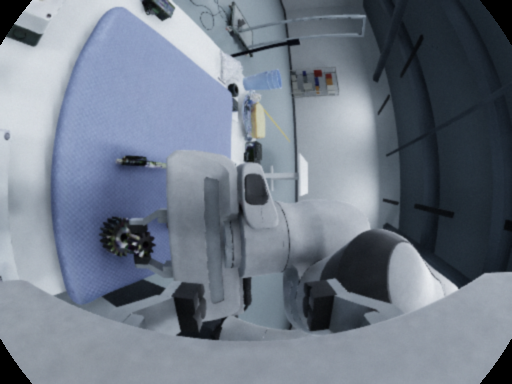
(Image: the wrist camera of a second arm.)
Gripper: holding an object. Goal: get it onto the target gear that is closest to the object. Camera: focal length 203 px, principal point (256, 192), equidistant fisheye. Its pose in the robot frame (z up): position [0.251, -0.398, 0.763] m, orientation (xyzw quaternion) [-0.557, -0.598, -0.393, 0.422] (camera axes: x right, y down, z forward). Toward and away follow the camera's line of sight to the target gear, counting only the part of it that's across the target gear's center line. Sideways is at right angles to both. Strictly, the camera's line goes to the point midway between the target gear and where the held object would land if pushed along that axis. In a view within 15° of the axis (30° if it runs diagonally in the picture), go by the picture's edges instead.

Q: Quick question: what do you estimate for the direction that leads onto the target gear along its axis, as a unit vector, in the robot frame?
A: [0.00, 0.00, -1.00]
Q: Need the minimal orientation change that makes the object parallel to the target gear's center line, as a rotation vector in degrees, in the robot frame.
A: [-4, 0, 0]
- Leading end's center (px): (133, 241)
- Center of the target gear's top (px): (124, 237)
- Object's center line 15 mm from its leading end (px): (140, 243)
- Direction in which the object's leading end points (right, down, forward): [-0.92, 0.00, 0.39]
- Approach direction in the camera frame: [-0.94, 0.00, 0.33]
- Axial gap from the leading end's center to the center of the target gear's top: 23.5 mm
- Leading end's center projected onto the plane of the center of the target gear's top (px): (123, 238)
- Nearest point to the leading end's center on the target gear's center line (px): (135, 240)
